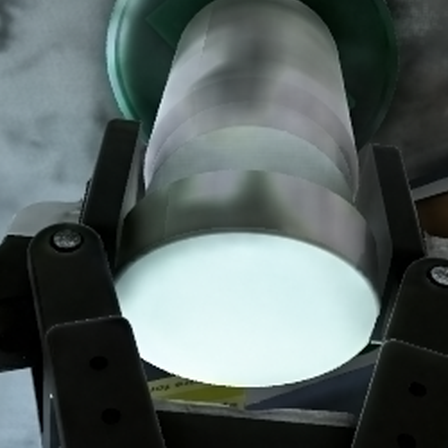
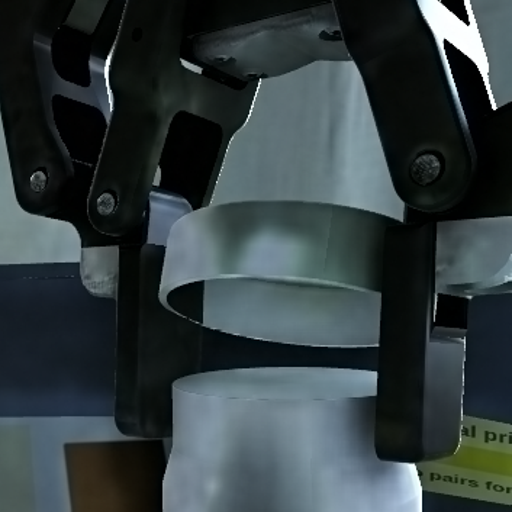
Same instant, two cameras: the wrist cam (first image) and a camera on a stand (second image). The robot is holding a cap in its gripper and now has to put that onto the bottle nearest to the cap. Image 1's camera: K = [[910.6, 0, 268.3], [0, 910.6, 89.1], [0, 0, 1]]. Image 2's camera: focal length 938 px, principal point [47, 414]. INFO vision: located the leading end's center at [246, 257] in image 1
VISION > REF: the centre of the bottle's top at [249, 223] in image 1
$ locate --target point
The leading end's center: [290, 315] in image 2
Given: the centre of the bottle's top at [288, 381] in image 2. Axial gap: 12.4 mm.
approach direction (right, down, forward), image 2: [0.04, 0.98, 0.17]
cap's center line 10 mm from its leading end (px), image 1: [244, 302]
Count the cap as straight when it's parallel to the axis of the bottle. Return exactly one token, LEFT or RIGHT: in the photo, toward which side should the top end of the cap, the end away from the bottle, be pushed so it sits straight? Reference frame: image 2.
LEFT
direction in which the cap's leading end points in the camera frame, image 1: [0.01, -0.67, 0.74]
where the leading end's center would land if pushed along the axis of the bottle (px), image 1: [247, 224]
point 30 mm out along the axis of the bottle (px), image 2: [289, 218]
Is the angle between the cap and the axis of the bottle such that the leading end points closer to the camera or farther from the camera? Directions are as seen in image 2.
closer
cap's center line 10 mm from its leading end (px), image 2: [298, 263]
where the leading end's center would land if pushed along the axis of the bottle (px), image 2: [290, 381]
